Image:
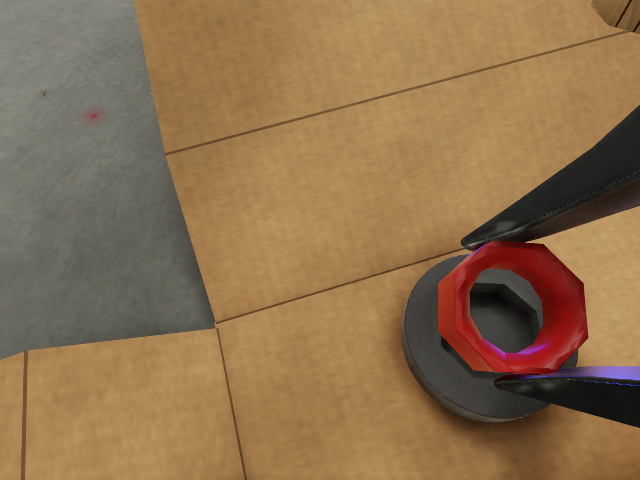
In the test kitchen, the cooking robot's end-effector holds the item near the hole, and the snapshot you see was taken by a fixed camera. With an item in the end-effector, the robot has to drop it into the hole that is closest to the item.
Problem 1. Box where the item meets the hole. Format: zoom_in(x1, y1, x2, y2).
zoom_in(350, 210, 590, 450)
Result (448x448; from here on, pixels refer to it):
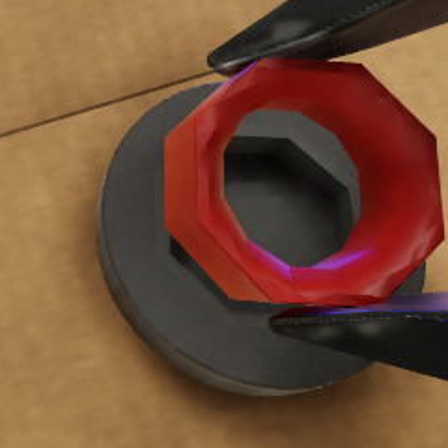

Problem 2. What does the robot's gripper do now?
Tilt the item's back end 4 degrees to the left and 12 degrees toward the top of the picture, pivoting on its leading end. Shift the item 8 mm to the right and 4 mm toward the top of the picture. Then guide it straight in.

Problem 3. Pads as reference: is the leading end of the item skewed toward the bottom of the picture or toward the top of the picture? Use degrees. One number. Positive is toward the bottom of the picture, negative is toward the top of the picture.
0
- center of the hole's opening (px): (260,220)
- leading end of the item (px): (272,189)
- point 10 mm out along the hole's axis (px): (277,204)
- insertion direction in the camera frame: [0.06, 0.46, 0.89]
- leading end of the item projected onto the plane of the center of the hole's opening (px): (220,243)
